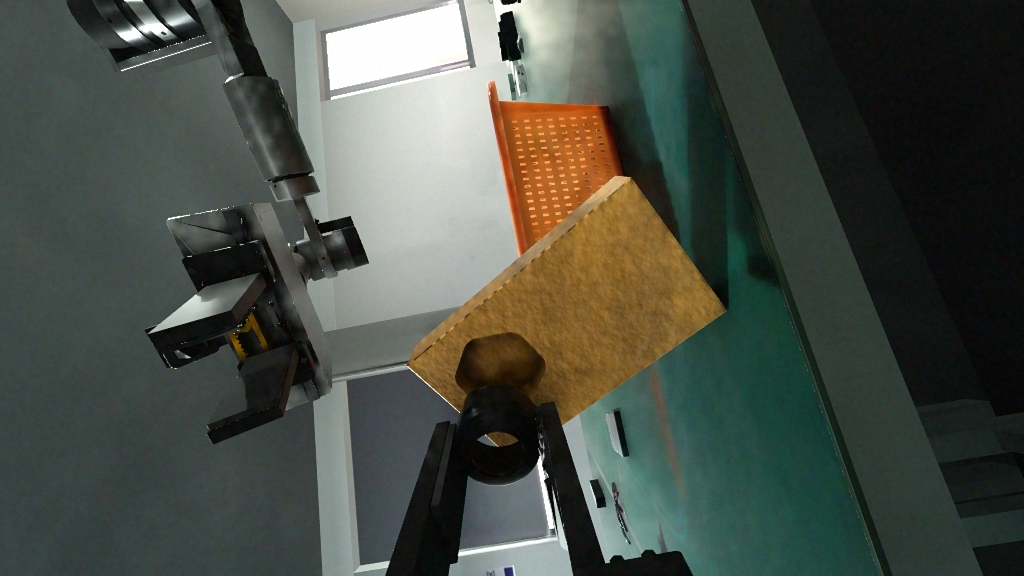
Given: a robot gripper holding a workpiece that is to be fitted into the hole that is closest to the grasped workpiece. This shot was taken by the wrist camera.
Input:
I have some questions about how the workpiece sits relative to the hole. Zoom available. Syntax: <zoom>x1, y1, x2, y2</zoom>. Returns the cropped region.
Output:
<zoom>420, 310, 620, 510</zoom>
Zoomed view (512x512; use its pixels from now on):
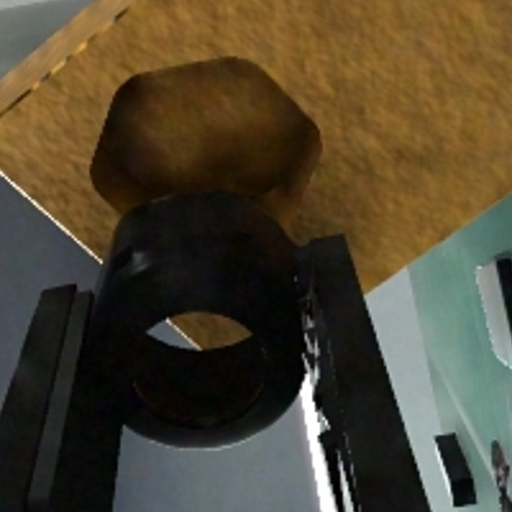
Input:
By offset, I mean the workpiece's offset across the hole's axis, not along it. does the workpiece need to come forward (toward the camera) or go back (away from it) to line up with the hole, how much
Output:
forward, 20.1 mm
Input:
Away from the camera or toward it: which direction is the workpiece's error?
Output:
Away from the camera.
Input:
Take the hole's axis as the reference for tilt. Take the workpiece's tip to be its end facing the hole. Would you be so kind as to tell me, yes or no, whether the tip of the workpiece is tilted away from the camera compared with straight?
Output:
Yes
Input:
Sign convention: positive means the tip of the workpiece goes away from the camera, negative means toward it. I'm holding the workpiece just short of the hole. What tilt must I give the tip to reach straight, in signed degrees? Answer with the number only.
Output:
-4
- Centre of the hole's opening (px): (205, 159)
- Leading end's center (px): (201, 275)
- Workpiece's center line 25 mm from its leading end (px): (199, 367)
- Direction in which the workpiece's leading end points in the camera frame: [-0.02, -0.27, 0.96]
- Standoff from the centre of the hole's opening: 9.1 mm
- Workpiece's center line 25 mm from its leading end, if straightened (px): (198, 376)
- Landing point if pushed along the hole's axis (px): (202, 245)
